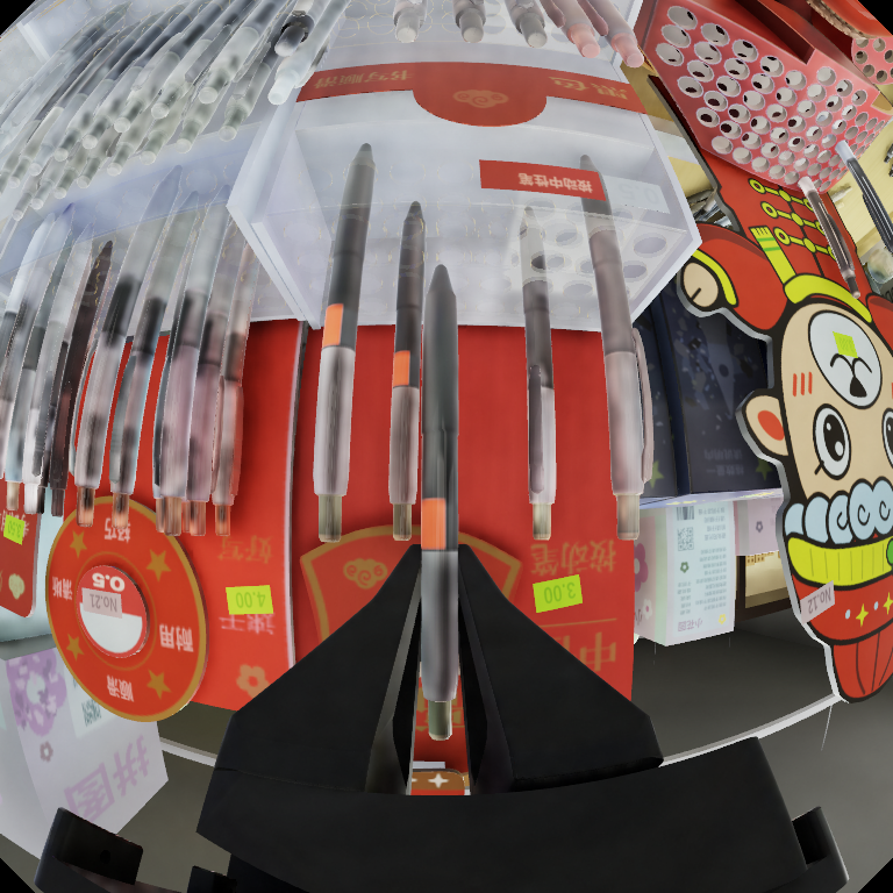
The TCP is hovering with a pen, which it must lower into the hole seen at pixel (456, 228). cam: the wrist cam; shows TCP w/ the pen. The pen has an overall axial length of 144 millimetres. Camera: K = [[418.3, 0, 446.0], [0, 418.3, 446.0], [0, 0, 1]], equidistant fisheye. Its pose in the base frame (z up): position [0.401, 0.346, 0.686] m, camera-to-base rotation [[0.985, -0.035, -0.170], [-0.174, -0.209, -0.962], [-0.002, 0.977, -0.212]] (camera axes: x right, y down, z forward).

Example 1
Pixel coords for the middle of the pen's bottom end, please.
(440,266)
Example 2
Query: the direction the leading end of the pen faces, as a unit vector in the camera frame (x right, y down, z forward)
[0.00, -0.97, 0.24]
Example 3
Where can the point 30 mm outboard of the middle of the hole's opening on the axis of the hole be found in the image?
(457,303)
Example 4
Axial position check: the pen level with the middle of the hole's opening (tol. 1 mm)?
No
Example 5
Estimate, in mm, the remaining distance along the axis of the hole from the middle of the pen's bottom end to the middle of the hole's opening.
9.3 mm
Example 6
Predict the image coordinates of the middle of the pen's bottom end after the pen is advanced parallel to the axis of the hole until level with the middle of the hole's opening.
(441,245)
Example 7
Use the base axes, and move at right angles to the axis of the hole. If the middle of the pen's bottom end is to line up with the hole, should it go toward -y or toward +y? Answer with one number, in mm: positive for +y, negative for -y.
8.1
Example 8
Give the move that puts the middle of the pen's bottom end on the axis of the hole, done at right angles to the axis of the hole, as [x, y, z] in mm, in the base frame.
[6.5, 8.1, 0.0]
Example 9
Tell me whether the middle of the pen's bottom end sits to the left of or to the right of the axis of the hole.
Left
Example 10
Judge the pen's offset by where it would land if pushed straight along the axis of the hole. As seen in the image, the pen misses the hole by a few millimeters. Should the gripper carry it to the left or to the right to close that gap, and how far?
To the right, 5.0 mm
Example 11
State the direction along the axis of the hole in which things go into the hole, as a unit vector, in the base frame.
[0.00, 0.00, -1.00]
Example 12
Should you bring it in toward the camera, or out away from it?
In toward the camera
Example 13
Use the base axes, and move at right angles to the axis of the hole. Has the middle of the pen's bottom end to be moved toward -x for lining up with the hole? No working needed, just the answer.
No
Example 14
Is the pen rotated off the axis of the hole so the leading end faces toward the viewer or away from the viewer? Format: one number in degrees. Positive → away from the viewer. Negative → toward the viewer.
1.4
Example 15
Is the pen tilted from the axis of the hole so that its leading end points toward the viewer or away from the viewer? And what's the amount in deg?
Away, 1.4°
